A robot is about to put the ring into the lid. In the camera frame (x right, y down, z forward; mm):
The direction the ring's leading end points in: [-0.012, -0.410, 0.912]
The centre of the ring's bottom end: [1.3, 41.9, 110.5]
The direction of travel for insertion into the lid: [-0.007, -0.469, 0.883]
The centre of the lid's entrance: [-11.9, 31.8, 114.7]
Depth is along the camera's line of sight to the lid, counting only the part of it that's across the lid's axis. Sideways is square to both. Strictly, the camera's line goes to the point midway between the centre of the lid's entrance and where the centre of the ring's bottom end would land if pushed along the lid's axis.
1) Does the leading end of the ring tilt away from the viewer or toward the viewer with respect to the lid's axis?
away

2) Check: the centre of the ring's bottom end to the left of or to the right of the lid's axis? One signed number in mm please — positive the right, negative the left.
14

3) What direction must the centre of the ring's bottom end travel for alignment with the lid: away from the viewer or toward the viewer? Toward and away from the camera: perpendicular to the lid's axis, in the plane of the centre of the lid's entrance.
toward

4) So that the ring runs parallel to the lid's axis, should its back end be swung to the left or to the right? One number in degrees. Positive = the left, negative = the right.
0.1
